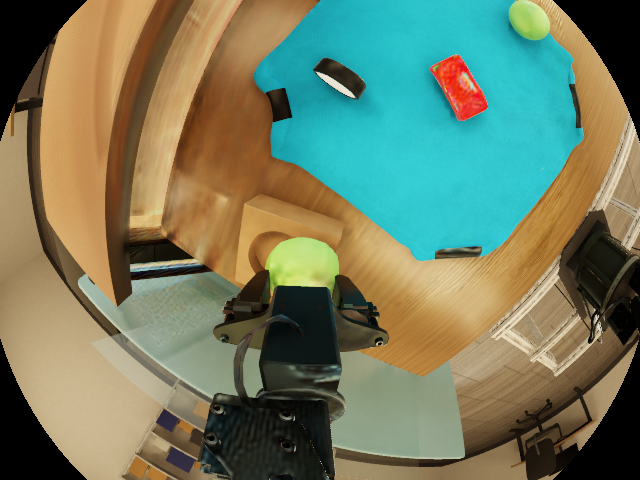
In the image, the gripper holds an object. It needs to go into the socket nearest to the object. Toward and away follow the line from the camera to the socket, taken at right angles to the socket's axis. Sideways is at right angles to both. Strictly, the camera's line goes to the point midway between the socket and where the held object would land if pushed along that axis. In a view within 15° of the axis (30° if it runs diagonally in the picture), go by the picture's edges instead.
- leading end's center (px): [302, 270]
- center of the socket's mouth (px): [278, 263]
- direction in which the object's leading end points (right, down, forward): [-0.06, -0.45, 0.89]
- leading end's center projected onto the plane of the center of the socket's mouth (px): [306, 261]

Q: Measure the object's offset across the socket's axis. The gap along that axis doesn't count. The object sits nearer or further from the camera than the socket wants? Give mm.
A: Nearer, 17.1 mm.

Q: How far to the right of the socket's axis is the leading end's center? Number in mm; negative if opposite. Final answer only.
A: 22.0

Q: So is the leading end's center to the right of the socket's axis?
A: yes

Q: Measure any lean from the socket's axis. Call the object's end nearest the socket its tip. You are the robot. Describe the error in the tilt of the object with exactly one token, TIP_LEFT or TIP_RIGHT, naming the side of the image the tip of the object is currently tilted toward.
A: TIP_LEFT

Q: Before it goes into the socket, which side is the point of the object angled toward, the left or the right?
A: It's angled toward the left.
